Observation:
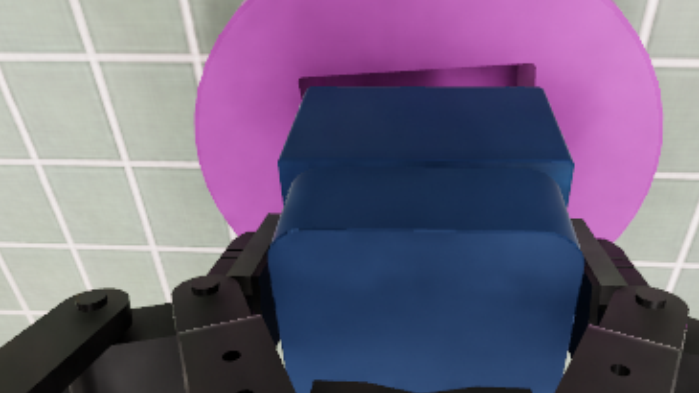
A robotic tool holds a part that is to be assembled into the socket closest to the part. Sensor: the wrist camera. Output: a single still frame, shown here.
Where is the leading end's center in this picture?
(422, 185)
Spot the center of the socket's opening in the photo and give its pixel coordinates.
(421, 167)
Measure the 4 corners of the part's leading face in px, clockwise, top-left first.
(305, 86), (544, 86), (521, 270), (323, 265)
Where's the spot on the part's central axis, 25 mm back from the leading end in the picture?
(422, 239)
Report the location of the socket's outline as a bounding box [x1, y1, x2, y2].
[297, 62, 536, 248]
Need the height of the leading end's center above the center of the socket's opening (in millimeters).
12
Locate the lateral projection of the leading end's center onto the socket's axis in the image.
(420, 191)
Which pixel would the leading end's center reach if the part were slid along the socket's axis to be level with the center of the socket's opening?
(422, 161)
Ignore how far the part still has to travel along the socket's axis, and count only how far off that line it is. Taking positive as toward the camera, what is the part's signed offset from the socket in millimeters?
+2 mm
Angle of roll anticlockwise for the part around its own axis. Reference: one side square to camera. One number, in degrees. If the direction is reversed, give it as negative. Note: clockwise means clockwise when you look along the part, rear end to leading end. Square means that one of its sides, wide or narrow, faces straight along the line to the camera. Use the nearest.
0
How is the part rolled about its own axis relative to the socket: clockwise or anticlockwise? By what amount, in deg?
4° clockwise
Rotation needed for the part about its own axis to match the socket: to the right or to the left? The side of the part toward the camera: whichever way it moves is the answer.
Left
